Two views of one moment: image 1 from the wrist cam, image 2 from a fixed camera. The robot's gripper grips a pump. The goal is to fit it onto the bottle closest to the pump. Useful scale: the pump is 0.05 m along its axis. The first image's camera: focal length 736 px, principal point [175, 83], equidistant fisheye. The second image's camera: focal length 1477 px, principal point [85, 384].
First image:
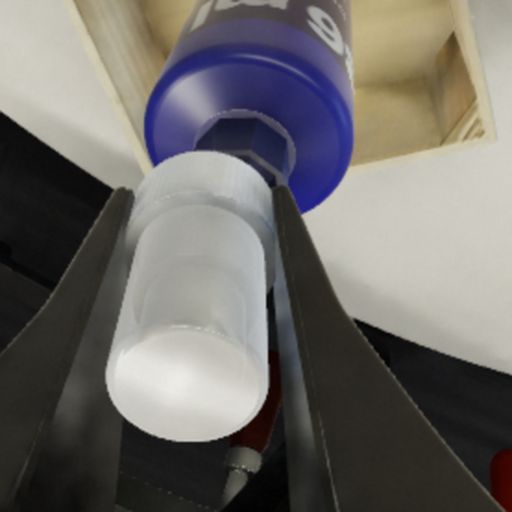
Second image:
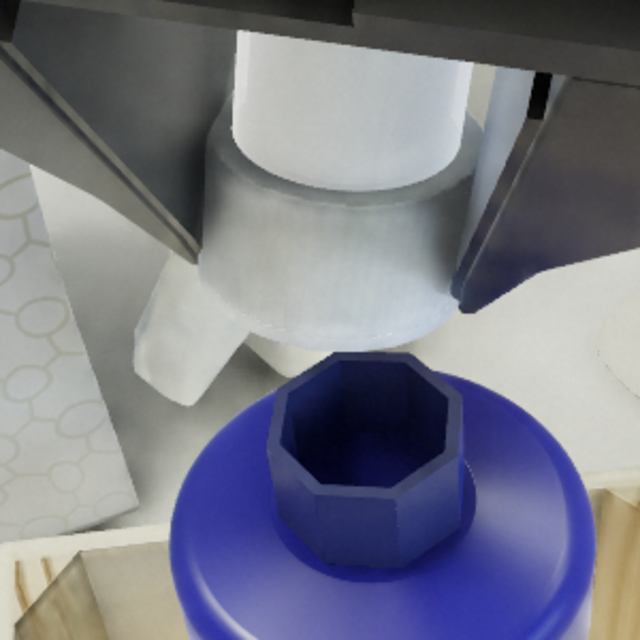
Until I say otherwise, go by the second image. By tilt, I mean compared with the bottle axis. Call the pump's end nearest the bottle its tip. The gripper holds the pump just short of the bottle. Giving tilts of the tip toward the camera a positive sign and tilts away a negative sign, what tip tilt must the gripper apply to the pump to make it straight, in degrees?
-9°

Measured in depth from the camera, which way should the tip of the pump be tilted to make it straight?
Away from the camera
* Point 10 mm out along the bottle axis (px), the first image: [229, 219]

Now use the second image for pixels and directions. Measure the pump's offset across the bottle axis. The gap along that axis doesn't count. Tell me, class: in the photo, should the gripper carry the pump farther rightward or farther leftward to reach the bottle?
It should carry it farther rightward.

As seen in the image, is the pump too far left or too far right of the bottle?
Too far left
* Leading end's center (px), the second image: [329, 271]
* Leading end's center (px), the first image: [204, 217]
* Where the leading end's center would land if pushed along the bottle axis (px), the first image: [217, 167]
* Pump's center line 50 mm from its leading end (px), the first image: [186, 387]
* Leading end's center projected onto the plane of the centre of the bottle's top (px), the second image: [341, 378]
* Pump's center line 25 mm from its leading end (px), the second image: [353, 54]
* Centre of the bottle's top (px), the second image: [363, 421]

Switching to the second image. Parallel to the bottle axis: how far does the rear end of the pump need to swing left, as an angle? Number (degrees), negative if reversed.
10
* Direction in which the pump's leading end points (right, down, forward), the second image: [0.02, 0.77, 0.64]

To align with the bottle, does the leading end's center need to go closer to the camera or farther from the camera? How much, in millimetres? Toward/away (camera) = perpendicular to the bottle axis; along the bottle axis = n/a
Closer, 6.7 mm

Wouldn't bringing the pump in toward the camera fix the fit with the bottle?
Yes
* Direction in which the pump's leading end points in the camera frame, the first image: [0.08, -0.29, 0.95]
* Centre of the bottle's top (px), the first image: [235, 191]

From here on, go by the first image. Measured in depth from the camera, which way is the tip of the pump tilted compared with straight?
Away from the camera

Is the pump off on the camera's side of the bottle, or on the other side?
the camera's side

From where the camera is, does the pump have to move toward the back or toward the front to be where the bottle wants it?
back

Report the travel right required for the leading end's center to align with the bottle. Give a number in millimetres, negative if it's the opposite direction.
4.8

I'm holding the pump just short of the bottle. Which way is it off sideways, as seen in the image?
Left.
